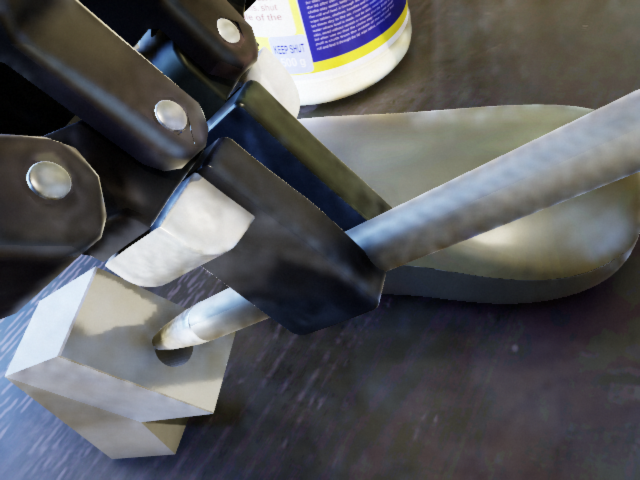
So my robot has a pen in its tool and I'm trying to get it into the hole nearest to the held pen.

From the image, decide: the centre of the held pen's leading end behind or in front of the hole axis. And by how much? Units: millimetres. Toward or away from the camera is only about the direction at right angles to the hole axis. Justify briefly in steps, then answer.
Leading end at (159, 341), hole at (174, 345)
Gap along the axis ≈ 0.5 mm
Pushed straight in, it lands at (158, 342)
Its miss has a component of 14.6 px toward the viewer
Scale that way ≈ 3.57 px/mm
Offset = 14.6 / 3.57 = 4.1 mm
Final answer: In front, 4.1 mm
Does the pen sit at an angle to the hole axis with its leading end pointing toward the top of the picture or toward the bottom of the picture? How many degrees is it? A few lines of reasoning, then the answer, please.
Leading end at (159, 341)
50 mm back along its center line: (284, 287)
If it were straight, that would be at (278, 303)
The difference has a component of 14.2 px toward the top of the picture
At about 5.1 px/mm, that's 14.2 / 5.1 = 2.8 mm
Its rear end leans asin(2.8 / 50) = 3° that way, so its leading end points toward the bottom of the picture
Final answer: Down, 3°
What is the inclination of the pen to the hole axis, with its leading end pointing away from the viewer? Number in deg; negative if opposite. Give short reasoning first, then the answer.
If it were straight, the pen would be seen about 28° from end-on
It's seen about 31° from end-on
Its rear end leans 31 - 28 = 3° away from the viewer, so its leading end points toward the viewer
Final answer: -3
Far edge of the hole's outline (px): (192, 339)
